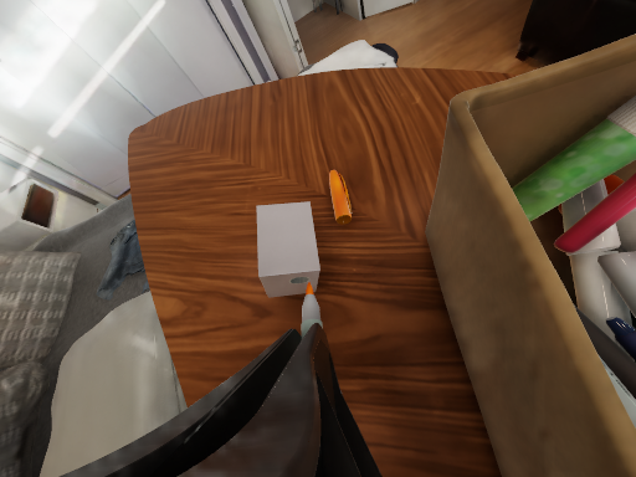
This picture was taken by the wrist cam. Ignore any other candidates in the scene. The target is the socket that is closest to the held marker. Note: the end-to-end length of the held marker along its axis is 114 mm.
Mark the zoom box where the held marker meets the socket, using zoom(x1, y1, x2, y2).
zoom(240, 240, 370, 370)
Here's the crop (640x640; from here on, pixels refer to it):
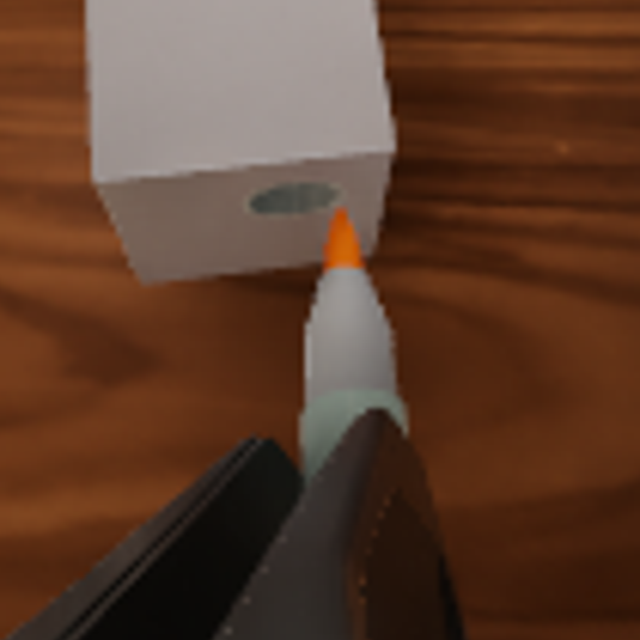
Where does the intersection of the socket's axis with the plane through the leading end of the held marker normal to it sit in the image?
(296, 222)
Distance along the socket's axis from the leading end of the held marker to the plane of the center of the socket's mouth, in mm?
3.0 mm
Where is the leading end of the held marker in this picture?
(340, 207)
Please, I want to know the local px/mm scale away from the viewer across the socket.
2.5
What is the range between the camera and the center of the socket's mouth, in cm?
15.5 cm
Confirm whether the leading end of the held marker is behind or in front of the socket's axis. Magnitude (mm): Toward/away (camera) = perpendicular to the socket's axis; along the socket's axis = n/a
Unclear from this view: somewhere between 6.0 mm in front and 5.0 mm behind. I'd look again from closer, or from another side.
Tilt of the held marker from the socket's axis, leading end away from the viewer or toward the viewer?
Away
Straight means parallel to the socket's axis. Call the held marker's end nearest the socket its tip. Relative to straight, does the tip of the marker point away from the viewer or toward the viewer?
away
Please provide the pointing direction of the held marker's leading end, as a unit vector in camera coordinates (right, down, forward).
[-0.07, -0.77, 0.64]
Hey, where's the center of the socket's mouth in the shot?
(293, 199)
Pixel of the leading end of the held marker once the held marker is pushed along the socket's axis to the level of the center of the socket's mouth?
(337, 184)
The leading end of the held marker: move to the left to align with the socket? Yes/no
Yes
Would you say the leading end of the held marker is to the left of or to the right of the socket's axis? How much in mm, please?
5.6 mm right
